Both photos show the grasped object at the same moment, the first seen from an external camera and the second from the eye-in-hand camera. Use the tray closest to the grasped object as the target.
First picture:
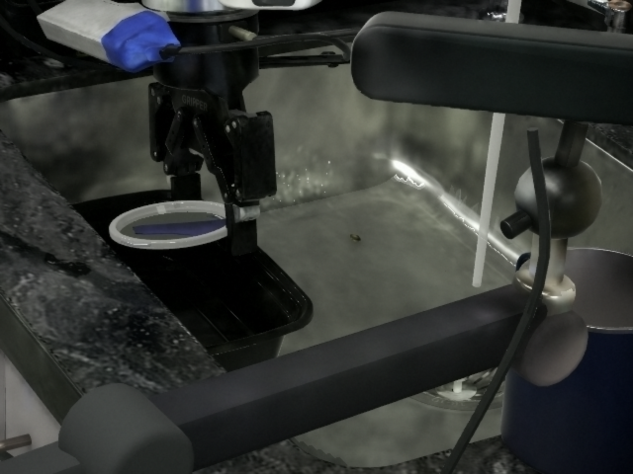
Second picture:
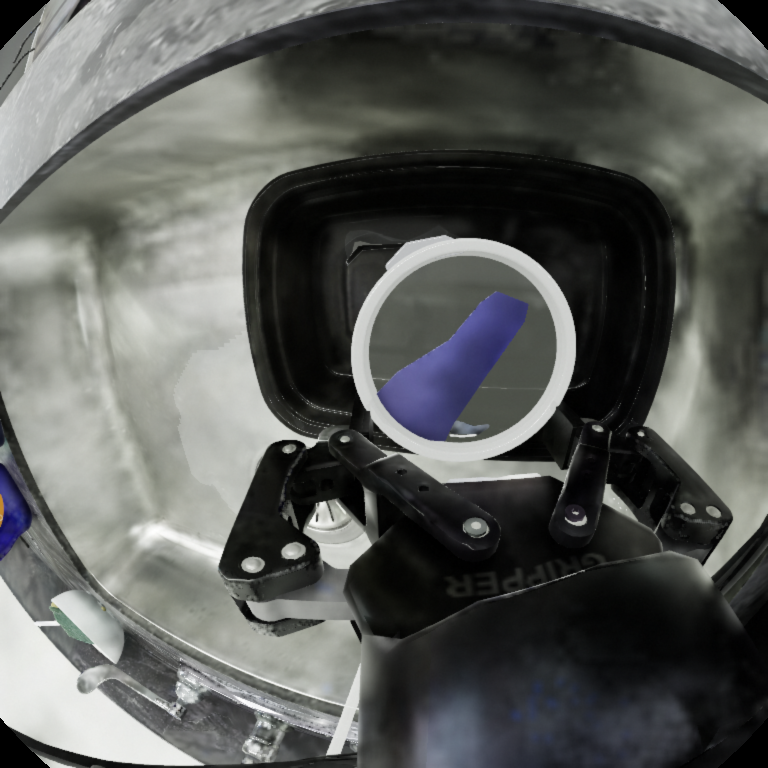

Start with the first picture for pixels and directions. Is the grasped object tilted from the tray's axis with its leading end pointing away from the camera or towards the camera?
Towards
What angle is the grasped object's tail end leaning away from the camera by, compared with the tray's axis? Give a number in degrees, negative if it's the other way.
10
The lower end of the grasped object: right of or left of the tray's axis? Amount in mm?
9.9 mm right
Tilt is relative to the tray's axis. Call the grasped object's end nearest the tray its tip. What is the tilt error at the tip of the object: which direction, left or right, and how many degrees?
Right, 7°
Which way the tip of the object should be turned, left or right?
It should be turned to the left.
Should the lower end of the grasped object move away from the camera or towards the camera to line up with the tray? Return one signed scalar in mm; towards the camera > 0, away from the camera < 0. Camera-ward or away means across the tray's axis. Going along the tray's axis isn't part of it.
10.7
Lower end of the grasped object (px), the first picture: [178, 230]
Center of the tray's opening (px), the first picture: [162, 266]
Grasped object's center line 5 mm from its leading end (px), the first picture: [177, 223]
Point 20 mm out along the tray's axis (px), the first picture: [163, 241]
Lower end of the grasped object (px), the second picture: [463, 358]
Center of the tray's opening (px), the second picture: [454, 315]
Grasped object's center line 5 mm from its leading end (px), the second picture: [465, 362]
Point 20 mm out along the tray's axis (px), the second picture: [452, 323]
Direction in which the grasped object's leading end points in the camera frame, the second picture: [0.02, -0.34, 0.94]
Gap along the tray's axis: 24.0 mm
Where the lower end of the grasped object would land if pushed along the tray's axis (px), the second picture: [464, 344]
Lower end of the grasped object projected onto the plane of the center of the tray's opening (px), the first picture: [177, 259]
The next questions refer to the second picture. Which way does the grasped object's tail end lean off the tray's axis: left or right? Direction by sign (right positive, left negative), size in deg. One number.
12
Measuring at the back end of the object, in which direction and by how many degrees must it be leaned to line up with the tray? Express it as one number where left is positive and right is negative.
+12°
